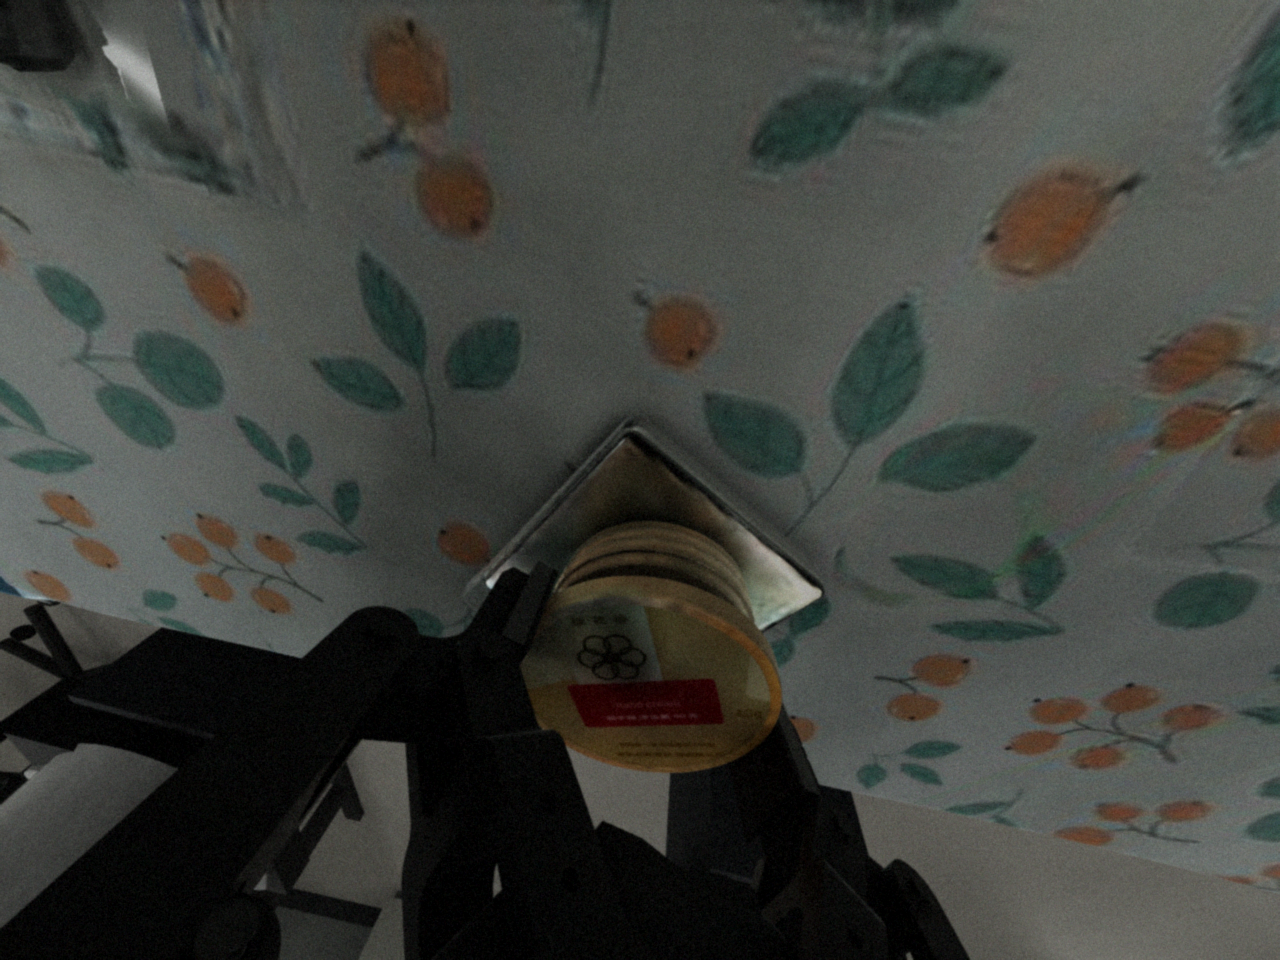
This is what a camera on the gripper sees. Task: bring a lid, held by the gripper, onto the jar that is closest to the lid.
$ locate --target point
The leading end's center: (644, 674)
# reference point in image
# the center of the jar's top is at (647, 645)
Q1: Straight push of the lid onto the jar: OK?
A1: No. Move the lid 12.5 mm away from the camera. Then guide it straight on.
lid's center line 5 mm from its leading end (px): (642, 690)
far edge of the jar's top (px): (639, 708)
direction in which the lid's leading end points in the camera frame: [0.12, -0.47, 0.87]
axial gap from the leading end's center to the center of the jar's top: 20.6 mm
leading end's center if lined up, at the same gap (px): (640, 700)
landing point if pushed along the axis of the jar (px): (651, 620)
